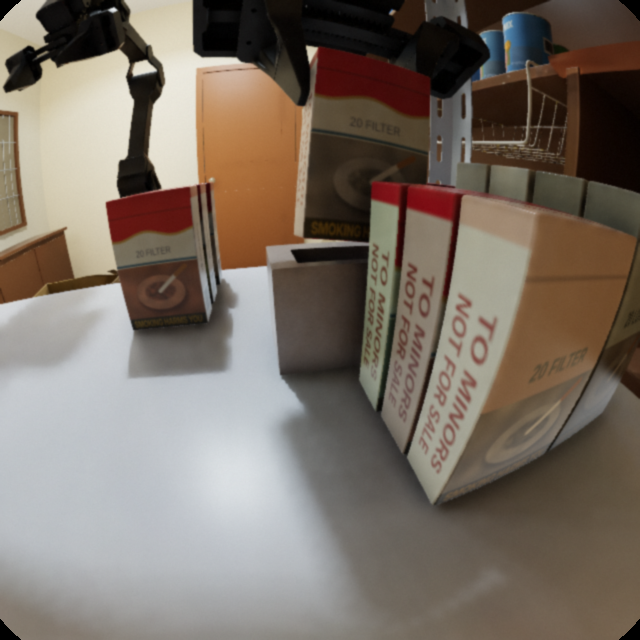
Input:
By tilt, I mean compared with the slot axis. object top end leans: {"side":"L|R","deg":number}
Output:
{"side":"R","deg":3.0}

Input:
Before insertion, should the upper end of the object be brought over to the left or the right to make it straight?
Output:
left

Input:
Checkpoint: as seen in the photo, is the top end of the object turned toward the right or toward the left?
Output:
right

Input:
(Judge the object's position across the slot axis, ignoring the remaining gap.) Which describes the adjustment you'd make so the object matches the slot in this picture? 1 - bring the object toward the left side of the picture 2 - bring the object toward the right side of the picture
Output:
1

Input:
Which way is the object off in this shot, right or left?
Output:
It's off to the right.

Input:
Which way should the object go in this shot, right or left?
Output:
It should go left.

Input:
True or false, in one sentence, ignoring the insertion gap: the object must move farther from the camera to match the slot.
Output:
True, it must move farther from the camera.

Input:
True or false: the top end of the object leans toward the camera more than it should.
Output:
False

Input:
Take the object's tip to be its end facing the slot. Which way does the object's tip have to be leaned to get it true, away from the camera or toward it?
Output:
Away
